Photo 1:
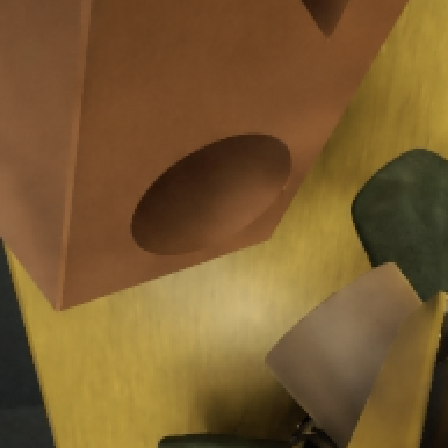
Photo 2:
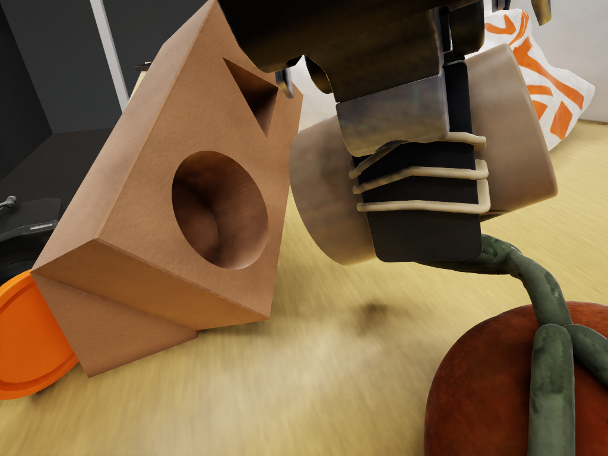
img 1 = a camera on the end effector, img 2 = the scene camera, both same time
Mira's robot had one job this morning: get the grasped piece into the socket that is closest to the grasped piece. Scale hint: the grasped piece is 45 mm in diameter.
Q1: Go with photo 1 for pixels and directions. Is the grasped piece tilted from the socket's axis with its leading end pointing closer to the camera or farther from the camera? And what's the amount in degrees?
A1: 1 deg farther

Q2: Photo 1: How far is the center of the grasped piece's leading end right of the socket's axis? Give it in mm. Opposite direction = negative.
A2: 4.0

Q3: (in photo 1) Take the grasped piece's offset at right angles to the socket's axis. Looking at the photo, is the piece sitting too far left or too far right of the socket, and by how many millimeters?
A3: Too far right, 4.0 mm

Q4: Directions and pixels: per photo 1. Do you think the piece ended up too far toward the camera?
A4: No

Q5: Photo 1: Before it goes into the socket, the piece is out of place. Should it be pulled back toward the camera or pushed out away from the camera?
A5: Pulled back

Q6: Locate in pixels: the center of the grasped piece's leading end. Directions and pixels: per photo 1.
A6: (333, 313)

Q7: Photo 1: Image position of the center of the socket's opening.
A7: (220, 199)

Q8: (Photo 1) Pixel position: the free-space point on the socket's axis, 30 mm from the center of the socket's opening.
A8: (289, 283)

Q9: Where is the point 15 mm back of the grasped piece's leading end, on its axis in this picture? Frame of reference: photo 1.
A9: (366, 354)

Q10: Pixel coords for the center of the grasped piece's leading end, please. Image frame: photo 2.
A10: (334, 196)

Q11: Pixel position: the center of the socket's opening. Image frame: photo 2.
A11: (226, 208)

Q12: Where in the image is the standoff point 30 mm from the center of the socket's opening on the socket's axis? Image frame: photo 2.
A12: (289, 182)

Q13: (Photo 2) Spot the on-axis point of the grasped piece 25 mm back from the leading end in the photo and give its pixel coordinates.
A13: (410, 167)

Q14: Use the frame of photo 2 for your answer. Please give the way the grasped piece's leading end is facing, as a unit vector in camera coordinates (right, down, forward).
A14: [-0.78, 0.27, 0.56]

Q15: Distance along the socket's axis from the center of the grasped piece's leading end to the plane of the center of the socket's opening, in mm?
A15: 42.1 mm

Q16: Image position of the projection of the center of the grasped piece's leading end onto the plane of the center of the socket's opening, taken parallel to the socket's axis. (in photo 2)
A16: (241, 230)

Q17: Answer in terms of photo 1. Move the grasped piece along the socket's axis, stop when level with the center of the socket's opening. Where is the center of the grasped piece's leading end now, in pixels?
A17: (242, 203)
